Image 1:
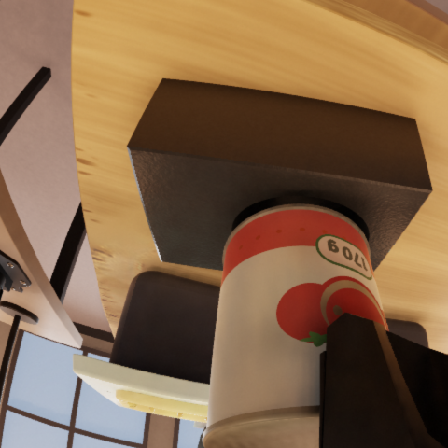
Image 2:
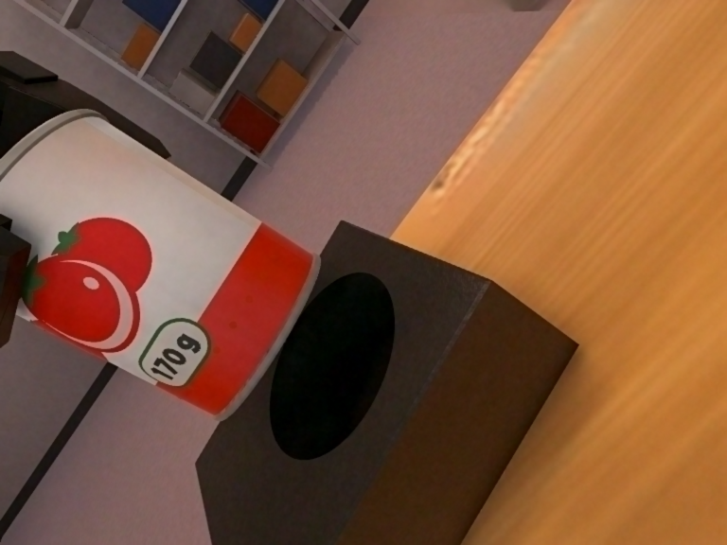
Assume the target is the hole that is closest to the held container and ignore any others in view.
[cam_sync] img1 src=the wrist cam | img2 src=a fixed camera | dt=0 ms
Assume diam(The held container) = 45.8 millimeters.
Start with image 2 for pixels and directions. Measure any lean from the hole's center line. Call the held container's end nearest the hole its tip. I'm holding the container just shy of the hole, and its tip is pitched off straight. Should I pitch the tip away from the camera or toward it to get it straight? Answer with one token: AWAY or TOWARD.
AWAY
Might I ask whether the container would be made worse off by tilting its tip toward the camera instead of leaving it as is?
Yes
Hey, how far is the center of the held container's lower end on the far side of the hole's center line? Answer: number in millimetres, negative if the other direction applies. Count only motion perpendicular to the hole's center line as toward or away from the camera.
7
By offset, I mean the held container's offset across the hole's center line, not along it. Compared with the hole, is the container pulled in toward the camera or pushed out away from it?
Pushed out
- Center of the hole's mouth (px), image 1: (300, 238)
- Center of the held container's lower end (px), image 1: (296, 261)
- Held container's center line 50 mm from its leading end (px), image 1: (307, 416)
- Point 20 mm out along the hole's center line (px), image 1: (297, 291)
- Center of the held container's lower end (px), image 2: (270, 334)
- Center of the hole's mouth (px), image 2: (325, 358)
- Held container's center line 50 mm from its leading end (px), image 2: (74, 221)
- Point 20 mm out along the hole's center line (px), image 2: (256, 328)
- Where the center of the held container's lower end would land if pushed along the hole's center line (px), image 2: (312, 352)
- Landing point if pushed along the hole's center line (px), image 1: (298, 227)
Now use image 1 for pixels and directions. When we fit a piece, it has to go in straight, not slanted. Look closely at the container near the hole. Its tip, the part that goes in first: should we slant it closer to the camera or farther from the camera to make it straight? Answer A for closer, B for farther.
A
